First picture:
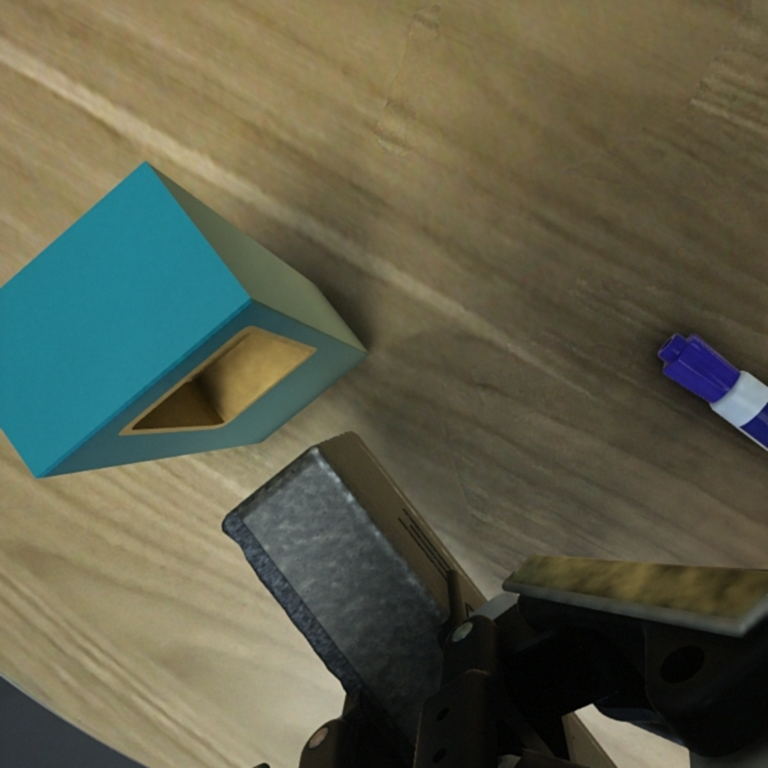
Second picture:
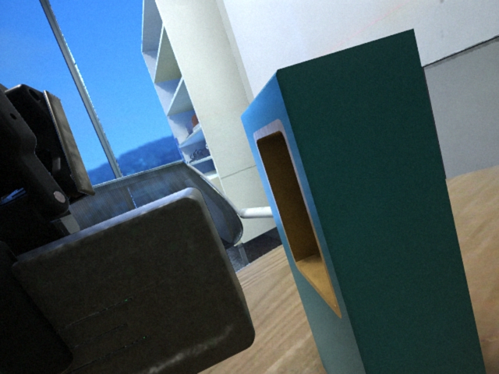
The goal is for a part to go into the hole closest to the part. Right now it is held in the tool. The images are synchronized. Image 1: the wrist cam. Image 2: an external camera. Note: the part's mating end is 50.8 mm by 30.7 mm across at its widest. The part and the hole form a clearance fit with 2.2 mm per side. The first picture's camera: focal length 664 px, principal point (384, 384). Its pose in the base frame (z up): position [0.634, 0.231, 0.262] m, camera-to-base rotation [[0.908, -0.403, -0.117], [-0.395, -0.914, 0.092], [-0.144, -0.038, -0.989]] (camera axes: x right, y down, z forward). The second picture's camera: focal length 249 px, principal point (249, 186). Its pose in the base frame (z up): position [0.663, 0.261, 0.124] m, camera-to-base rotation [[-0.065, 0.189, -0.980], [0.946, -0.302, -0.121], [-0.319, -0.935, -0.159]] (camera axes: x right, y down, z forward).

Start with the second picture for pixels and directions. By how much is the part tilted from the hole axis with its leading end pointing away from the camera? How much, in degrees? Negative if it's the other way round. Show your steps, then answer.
If it were straight, the part would be seen about 93° from end-on
It's seen about 94° from end-on
Its rear end leans 94 - 93 = 1° further from the camera, so its leading end points nearer to the camera
Final answer: -1
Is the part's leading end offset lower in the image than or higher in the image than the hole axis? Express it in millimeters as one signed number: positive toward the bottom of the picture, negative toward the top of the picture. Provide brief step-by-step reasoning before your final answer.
Leading end at (225, 253), hole at (290, 212)
Gap along the axis ≈ 25.9 mm
Pushed straight in, it lands at (293, 226)
Its miss has a component of 14.4 px toward the bottom of the picture
Scale that way ≈ 2.87 px/mm
Offset = 14.4 / 2.87 = 5.0 mm
Final answer: 5.0
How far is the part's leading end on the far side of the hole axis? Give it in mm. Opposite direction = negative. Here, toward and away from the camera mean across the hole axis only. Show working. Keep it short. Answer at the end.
The second picture: leading end at (225, 253), hole at (290, 212)
The first picture: leading end at (292, 468), hole at (232, 385)
Let g be the gap along the axis, d the offset away from the second picture's camera, and s the offset downward in the second picture
s ≈ 5.0 mm
In the second picture it looks 26.1 mm out along the axis: 0.97 g + 0.25 d - 0.01 s = 26.1
In the first picture it looks -0.3 mm across the axis (right is positive): -0.81 d + 0.58 s = -0.3
Solving: g = 25.9 mm, d = 4.0 mm
Final answer: 4.0
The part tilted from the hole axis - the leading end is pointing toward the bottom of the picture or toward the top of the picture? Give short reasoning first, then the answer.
Leading end at (225, 253)
50 mm back along its center line: (80, 318)
If it were straight, that would be at (77, 312)
The difference has a component of 6.3 px toward the bottom of the picture
At about 3.24 px/mm, that's 6.3 / 3.24 = 1.9 mm
Its rear end leans asin(1.9 / 50) = 2° that way, so its leading end points toward the top of the picture
Final answer: up
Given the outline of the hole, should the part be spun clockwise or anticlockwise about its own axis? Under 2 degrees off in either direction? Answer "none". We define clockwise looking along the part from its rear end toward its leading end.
none
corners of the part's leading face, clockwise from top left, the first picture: (215, 521), (313, 442), (352, 427), (277, 487)
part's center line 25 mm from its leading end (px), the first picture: (351, 544)
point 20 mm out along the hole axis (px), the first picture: (278, 447)
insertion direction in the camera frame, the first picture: [-0.61, -0.78, 0.12]
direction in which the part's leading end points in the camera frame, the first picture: [-0.62, -0.78, 0.08]
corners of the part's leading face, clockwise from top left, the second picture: (198, 185), (244, 292), (259, 342), (196, 194)
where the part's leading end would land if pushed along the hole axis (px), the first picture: (235, 391)
